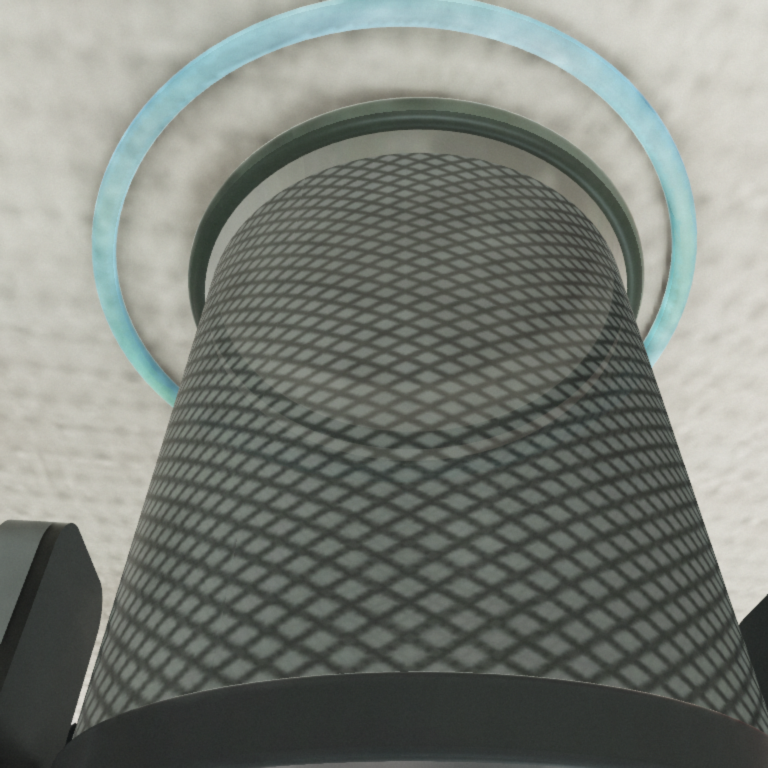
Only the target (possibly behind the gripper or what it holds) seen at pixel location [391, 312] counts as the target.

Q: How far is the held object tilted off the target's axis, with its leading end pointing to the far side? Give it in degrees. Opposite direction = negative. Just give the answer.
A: -1

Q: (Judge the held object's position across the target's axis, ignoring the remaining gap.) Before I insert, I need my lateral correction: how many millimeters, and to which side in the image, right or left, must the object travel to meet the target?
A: 4.8 mm, left

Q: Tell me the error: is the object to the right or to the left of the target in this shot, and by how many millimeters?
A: To the right, 4.8 millimeters

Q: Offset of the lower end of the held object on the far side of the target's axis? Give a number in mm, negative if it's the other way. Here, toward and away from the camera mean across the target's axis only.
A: -8.8

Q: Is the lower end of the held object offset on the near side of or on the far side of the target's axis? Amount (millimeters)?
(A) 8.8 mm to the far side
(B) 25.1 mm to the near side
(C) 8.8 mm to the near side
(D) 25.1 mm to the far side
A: C

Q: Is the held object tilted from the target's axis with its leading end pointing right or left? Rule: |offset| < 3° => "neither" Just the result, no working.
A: neither
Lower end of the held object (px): (413, 304)
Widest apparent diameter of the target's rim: 569 px
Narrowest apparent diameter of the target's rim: 450 px
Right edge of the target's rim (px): (671, 308)
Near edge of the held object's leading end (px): (415, 92)
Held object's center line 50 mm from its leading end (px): (417, 510)
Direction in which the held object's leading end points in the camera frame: [0.01, -0.73, 0.68]
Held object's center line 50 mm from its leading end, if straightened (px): (419, 507)
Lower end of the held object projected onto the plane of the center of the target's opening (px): (413, 280)
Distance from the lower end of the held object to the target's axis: 10.0 mm
